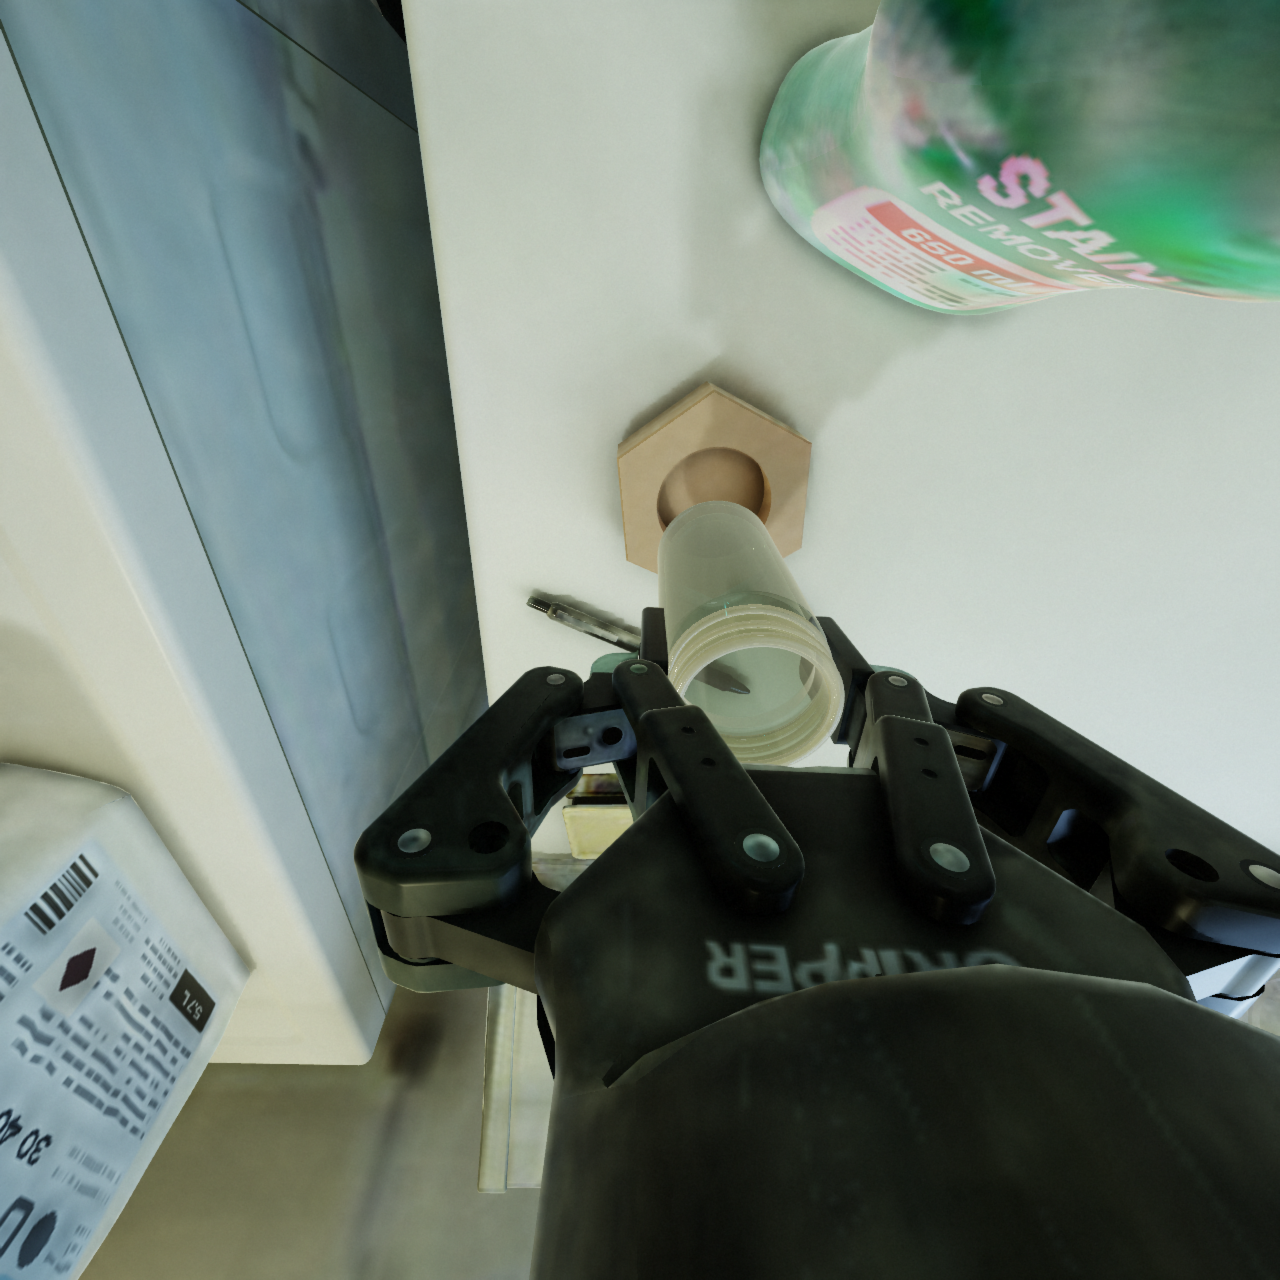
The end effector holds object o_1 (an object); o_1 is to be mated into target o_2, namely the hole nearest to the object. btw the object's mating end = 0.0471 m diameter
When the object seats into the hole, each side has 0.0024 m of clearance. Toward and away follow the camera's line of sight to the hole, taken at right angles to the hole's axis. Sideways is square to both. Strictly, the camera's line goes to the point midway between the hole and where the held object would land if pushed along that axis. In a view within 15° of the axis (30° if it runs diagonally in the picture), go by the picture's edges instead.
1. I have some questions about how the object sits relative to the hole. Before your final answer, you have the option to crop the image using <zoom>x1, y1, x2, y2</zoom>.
<zoom>470, 310, 1000, 840</zoom>
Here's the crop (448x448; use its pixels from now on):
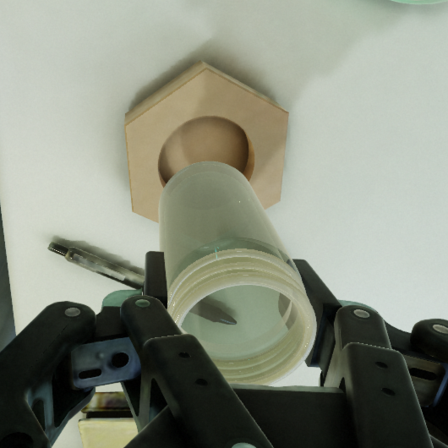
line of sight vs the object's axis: 22.1 deg
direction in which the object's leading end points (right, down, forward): [0.02, -0.50, 0.86]
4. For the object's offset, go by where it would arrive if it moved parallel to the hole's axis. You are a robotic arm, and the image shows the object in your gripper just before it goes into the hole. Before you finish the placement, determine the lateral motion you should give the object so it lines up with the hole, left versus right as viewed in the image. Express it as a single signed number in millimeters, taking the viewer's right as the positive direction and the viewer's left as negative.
+6.9 mm
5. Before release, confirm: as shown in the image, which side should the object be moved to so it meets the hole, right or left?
Right
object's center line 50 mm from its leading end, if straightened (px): (221, 257)
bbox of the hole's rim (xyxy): [157, 115, 254, 209]
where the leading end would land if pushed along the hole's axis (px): (199, 184)
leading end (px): (205, 206)
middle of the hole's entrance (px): (206, 165)
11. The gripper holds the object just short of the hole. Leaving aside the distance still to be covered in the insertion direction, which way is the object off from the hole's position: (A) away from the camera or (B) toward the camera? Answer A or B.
A
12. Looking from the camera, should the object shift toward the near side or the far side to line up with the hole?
Near side
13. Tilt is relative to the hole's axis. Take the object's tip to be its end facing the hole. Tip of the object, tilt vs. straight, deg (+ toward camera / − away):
-3.2°
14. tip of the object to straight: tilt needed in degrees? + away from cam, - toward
-3.2°
